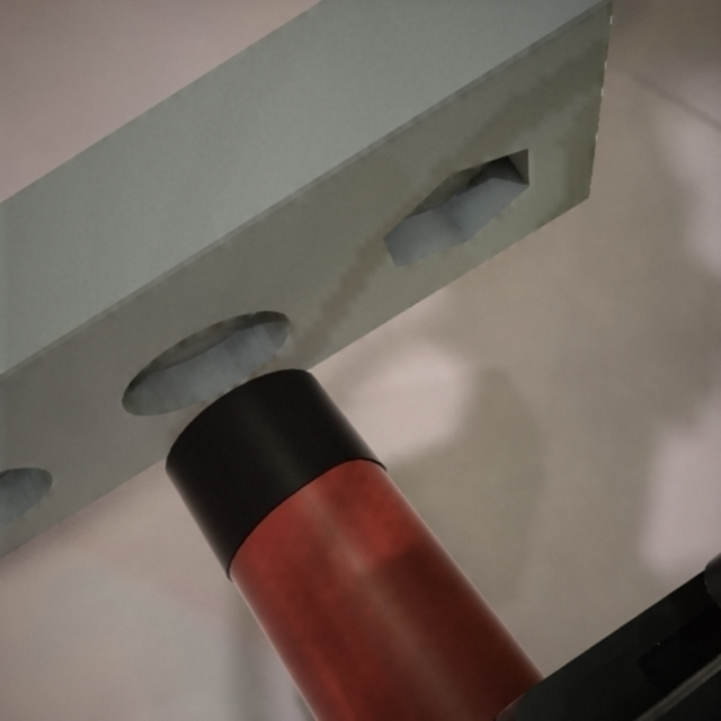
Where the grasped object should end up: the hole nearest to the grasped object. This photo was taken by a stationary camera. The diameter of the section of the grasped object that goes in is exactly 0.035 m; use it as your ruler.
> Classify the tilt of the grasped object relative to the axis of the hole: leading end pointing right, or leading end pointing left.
left

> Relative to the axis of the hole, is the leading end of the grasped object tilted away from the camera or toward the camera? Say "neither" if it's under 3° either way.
away

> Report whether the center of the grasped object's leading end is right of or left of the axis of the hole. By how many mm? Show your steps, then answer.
Leading end at [243, 428], hole at [208, 365]
Gap along the axis ≈ 15.0 mm
Pushed straight in, it lands at [209, 365]
Its miss has a component of 0.5 px right
Scale that way ≈ 5.01 px/mm
Offset = 0.5 / 5.01 = 0.1 mm
So: right, 0.1 mm

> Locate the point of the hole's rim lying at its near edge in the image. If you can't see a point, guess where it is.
[191, 334]

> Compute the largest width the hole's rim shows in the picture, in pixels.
187 px

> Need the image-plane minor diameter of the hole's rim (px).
64 px

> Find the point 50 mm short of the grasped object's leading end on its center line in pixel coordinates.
[388, 640]
